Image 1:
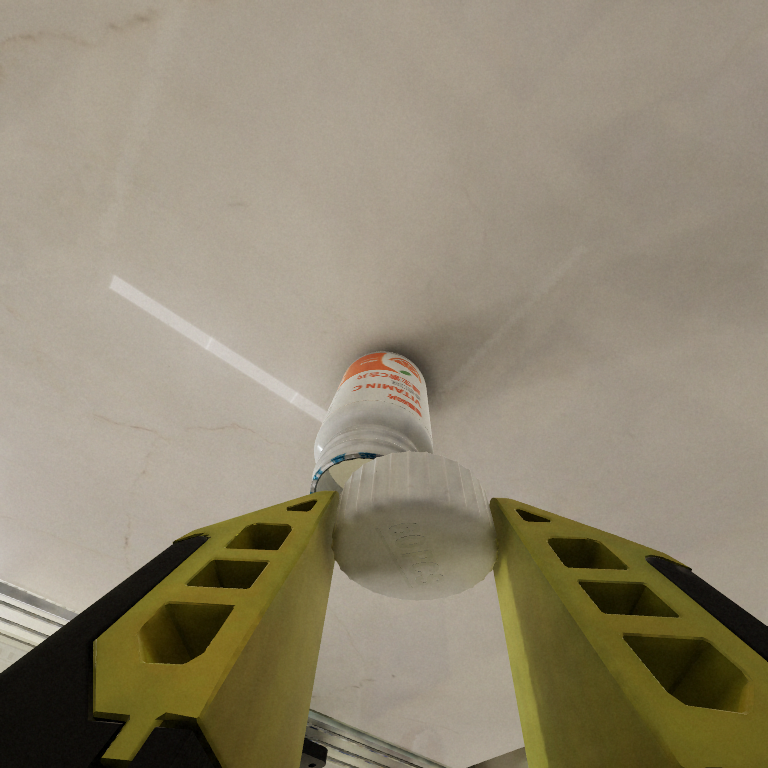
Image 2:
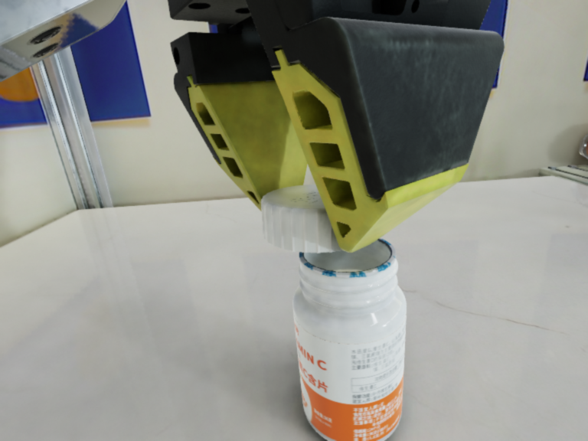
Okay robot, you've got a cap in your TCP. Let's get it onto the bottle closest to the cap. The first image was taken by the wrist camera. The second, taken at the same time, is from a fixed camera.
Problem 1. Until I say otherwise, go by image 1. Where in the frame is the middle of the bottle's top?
(366, 500)
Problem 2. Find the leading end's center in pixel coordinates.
(412, 506)
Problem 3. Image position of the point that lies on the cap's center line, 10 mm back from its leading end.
(413, 537)
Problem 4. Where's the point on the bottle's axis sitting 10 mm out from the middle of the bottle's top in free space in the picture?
(362, 527)
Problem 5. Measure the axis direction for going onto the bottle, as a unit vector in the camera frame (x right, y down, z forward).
[0.07, -0.43, 0.90]
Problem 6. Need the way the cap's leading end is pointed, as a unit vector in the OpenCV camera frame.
[0.06, -0.48, 0.87]
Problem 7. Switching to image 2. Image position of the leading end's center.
(316, 232)
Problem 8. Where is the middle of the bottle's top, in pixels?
(346, 250)
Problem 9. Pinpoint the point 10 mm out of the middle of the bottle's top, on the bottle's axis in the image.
(345, 225)
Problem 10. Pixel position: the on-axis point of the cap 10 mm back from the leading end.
(315, 207)
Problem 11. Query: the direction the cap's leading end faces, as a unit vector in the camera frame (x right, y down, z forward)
[0.04, 0.95, 0.30]
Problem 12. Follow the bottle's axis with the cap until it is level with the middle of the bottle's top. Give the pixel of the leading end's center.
(316, 241)
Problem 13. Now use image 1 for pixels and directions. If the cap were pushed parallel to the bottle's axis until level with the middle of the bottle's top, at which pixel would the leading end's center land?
(412, 496)
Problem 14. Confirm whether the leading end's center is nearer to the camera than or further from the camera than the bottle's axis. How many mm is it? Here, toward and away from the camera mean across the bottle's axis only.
3 mm nearer
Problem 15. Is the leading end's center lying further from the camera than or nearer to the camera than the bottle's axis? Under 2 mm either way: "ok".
Nearer
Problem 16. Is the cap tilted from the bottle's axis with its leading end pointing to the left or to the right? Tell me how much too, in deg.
1° left
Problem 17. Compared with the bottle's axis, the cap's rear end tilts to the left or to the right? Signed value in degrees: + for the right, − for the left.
1
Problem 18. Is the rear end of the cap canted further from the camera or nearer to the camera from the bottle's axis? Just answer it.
Further
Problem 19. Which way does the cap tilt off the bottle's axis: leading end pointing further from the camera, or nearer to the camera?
Nearer
